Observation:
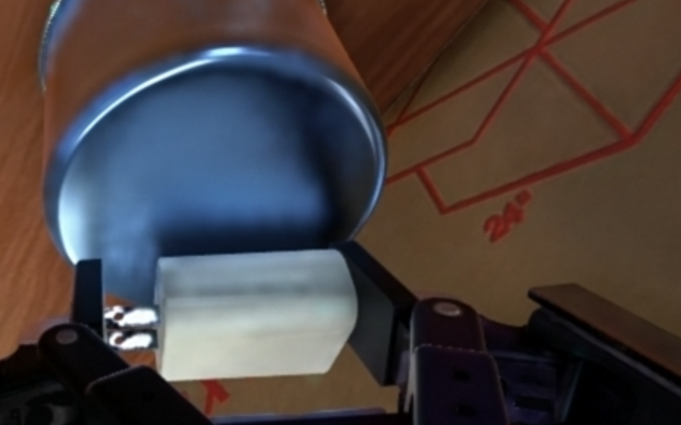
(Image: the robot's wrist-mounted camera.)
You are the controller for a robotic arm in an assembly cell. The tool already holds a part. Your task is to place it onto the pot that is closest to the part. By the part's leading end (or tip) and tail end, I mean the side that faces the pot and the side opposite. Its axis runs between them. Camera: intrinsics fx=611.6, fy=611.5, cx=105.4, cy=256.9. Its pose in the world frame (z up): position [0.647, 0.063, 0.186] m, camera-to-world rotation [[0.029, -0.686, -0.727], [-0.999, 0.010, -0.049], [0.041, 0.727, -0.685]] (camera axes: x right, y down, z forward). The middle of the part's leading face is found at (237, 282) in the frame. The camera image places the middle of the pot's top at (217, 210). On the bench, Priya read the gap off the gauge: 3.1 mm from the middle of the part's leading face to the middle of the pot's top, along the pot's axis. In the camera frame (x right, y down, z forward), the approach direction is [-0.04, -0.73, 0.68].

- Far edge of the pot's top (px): (241, 307)
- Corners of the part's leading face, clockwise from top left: (157, 253), (334, 244), (306, 307), (152, 315)
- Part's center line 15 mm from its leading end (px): (247, 328)
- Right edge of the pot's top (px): (391, 166)
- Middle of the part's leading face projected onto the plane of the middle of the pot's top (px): (235, 274)
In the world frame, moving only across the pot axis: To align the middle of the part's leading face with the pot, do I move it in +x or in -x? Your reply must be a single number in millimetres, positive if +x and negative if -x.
25.1
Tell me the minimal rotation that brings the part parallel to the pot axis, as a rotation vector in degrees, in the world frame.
[0, 6, 0]
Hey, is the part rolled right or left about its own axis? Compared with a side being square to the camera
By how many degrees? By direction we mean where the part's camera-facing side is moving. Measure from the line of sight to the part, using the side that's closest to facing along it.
15 degrees right
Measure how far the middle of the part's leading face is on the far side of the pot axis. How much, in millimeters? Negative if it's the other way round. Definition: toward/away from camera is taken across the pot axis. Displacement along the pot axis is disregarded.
26.7
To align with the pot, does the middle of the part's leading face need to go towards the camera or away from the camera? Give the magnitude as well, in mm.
26.7 mm towards
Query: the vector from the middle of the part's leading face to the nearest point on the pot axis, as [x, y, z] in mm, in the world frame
[25.1, 9.3, 0.0]
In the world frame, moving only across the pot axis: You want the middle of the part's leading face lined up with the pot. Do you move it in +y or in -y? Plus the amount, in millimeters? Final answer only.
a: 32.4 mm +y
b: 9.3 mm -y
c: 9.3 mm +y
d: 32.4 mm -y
c
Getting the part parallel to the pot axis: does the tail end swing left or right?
Right
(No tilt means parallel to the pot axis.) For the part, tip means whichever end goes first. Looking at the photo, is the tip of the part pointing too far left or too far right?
It's pointing too far right.
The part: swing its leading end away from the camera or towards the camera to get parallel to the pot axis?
Away
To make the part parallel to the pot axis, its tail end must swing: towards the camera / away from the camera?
Towards
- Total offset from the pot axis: 26.7 mm
